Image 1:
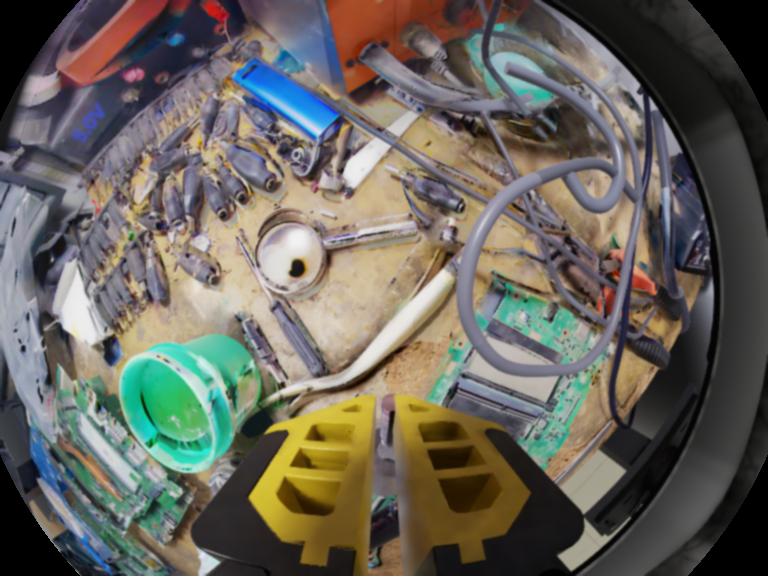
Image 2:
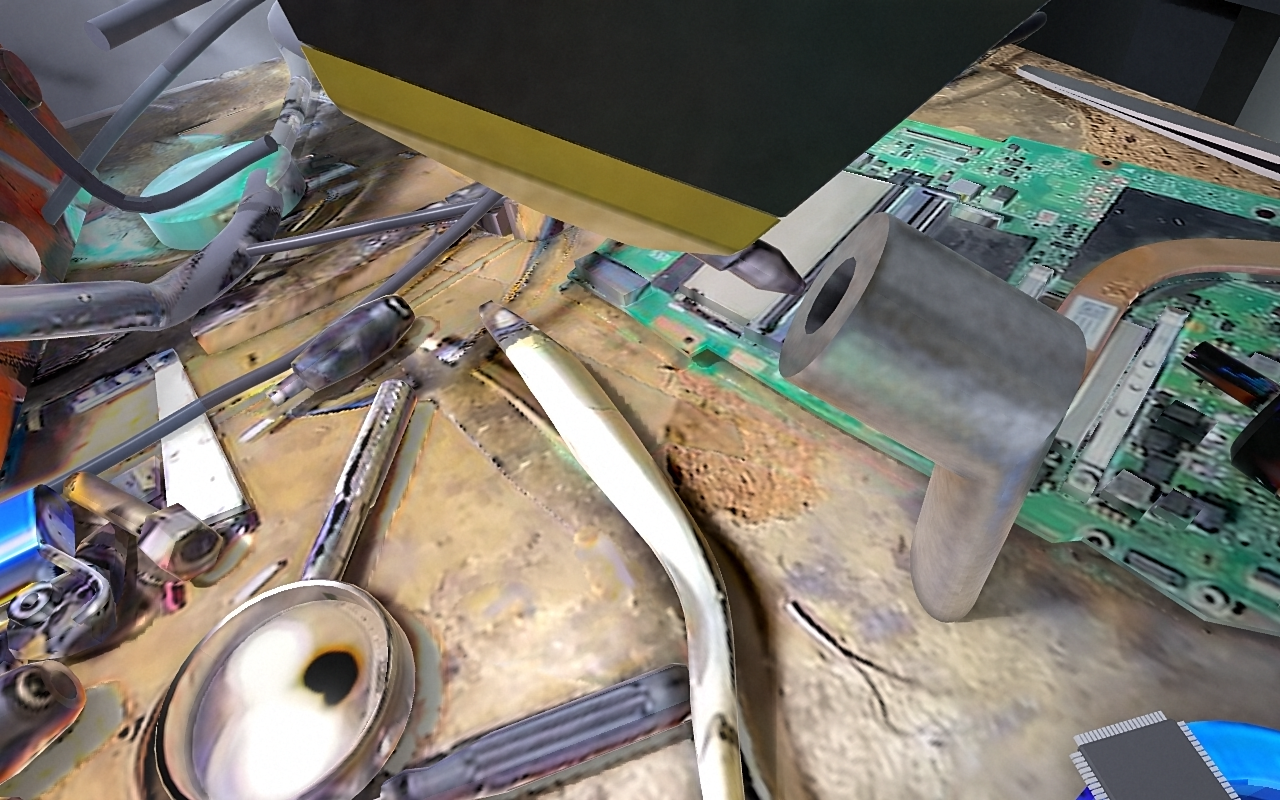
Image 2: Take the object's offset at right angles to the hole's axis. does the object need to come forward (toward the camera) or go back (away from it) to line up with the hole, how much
back, 1.3 mm
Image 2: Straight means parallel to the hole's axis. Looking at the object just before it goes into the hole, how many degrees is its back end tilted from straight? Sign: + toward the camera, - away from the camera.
+5.2°
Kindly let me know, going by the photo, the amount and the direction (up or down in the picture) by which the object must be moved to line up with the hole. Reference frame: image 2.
Up, 1.0 mm
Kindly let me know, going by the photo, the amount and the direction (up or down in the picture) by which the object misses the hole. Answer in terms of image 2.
Down, 1.0 mm
